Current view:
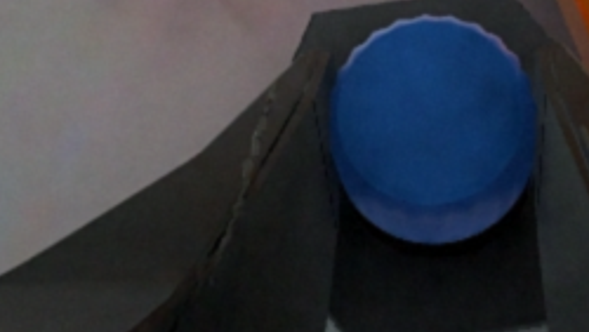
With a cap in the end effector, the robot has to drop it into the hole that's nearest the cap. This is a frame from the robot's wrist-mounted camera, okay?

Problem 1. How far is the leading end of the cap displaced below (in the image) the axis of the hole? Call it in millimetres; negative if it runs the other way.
+0.8
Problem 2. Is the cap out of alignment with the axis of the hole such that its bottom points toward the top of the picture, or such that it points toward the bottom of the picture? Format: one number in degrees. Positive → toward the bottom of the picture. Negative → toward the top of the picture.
-1
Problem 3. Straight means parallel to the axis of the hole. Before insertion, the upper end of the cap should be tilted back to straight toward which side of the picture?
Right
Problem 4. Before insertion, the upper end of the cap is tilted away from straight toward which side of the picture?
Left
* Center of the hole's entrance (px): [437, 158]
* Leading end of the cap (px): [435, 142]
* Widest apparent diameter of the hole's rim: 196 px
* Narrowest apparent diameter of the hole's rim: 192 px
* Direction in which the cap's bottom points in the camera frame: [-0.01, 0.43, 0.90]
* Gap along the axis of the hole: 9.7 mm
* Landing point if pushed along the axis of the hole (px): [432, 165]
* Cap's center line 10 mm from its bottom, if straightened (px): [437, 114]
